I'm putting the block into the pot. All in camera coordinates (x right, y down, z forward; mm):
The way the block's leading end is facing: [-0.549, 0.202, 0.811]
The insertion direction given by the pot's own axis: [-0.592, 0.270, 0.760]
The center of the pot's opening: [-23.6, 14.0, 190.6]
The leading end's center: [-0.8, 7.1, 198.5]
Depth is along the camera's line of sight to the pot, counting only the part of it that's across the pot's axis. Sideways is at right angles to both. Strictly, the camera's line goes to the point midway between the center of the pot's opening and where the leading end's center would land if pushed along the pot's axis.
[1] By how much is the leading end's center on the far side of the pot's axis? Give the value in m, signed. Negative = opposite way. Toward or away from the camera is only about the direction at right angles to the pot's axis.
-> 0.0232
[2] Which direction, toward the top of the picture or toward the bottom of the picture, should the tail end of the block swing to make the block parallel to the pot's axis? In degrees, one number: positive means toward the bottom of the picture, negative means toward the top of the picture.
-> -3
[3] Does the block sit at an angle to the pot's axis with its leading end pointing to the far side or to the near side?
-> Far side
